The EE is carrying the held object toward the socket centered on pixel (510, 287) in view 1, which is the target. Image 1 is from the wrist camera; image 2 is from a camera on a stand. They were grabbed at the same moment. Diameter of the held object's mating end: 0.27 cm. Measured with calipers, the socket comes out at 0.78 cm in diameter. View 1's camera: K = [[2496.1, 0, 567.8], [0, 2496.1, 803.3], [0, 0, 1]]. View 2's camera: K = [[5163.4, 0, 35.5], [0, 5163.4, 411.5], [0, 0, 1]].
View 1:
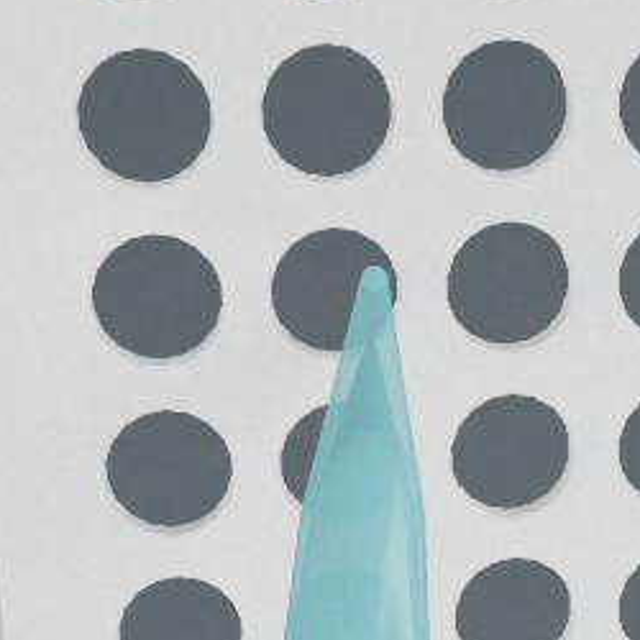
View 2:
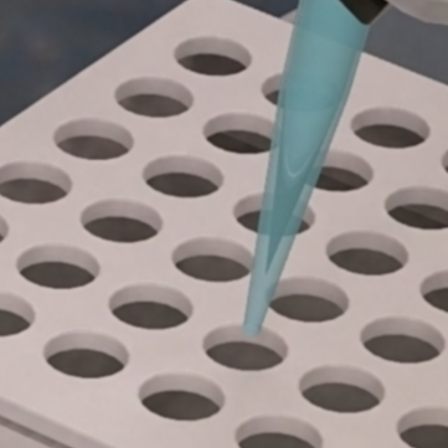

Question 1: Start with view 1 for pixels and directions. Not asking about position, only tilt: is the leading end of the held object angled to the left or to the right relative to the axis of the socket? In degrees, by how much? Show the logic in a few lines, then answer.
Leading end at (374, 278)
30 mm back along its center line: (363, 506)
If it were straight, that would be at (434, 392)
The difference has a component of 72.5 px to the left
At about 20.18 px/mm, that's 72.5 / 20.18 = 3.6 mm
Its back end leans asin(3.6 / 30) = 7° that way, so its leading end points to the right
Final answer: 7 degrees right

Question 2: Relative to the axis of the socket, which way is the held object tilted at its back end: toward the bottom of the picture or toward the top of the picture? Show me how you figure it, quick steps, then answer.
Leading end at (374, 278)
30 mm back along its center line: (363, 506)
If it were straight, that would be at (434, 392)
The difference has a component of 114.8 px toward the bottom of the picture
At about 19.8 px/mm, that's 114.8 / 19.8 = 5.8 mm
Its back end leans asin(5.8 / 30) = 11° that way, so its leading end points toward the top of the picture
Final answer: down

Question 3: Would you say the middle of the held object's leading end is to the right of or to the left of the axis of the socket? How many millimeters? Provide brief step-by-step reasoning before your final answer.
Leading end at (374, 278), socket at (510, 287)
Gap along the axis ≈ 0.3 mm
Pushed straight in, it lands at (374, 277)
Its miss has a component of 136.6 px to the left
Scale that way ≈ 16.48 px/mm
Offset = 136.6 / 16.48 = 8.3 mm
Final answer: 8.3 mm left

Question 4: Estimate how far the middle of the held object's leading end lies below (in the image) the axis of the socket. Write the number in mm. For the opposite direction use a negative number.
-0.8
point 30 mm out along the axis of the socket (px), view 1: (600, 401)
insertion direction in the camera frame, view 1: [-0.17, -0.38, 0.91]
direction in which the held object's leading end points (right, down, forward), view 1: [-0.05, -0.55, 0.83]
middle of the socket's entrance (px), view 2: (307, 298)
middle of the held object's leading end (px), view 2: (251, 330)
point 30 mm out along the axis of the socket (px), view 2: (338, 19)
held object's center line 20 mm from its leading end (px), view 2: (291, 175)
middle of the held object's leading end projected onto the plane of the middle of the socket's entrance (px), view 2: (250, 332)
